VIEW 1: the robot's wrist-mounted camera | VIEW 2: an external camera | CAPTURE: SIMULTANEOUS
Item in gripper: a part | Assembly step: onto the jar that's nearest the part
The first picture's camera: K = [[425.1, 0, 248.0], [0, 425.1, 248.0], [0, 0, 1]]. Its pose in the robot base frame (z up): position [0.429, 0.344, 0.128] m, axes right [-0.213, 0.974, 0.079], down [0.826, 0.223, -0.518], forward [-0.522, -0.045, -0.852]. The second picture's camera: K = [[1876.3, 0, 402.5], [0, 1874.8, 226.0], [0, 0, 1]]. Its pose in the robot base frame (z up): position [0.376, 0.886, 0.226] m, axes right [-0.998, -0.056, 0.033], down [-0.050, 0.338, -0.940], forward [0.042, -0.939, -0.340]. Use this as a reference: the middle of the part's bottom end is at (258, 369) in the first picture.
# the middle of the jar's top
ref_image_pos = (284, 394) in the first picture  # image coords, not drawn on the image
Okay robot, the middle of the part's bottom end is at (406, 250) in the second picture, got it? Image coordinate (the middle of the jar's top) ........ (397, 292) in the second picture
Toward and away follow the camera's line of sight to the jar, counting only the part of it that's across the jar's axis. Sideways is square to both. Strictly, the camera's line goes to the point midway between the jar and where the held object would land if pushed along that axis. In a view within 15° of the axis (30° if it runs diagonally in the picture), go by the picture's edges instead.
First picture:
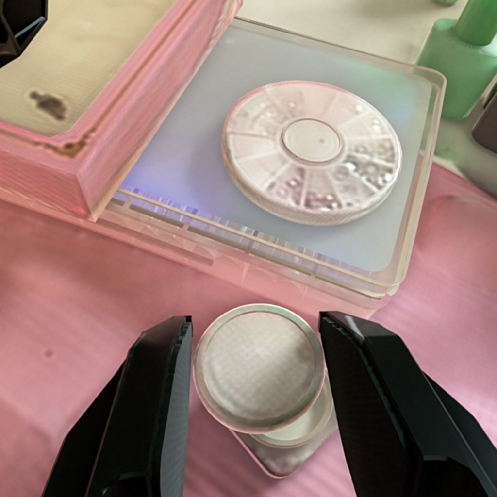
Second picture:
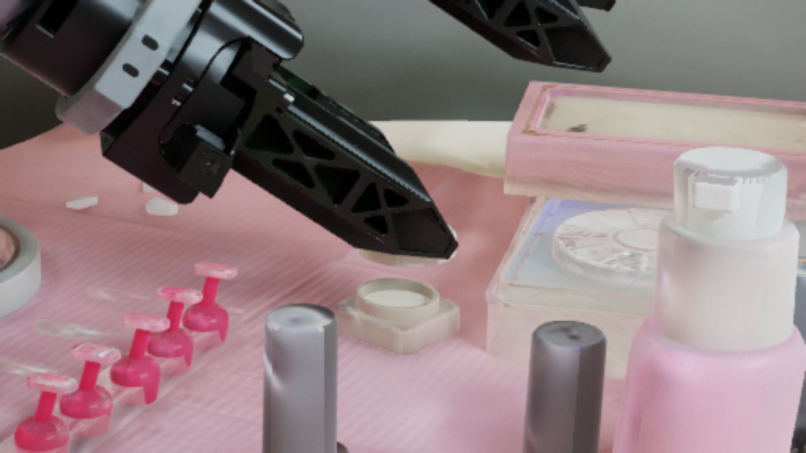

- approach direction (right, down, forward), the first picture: [-0.08, 0.52, 0.85]
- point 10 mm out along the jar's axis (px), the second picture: (399, 261)
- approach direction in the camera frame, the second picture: [-0.03, 0.94, 0.34]
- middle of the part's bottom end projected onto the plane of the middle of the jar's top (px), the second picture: (405, 282)
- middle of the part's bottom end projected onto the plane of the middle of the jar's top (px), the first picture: (254, 379)
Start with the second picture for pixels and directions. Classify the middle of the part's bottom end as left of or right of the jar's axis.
right
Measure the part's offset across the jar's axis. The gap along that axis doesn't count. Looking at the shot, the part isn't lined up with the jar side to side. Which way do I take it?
Left
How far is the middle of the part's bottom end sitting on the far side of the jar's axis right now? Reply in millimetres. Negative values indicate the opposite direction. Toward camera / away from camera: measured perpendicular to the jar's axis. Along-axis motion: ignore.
8.5
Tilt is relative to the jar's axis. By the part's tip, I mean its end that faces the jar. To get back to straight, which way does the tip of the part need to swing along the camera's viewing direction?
Away from the camera
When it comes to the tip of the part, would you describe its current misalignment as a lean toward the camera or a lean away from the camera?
Toward
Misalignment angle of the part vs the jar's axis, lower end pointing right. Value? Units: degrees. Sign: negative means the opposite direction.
1
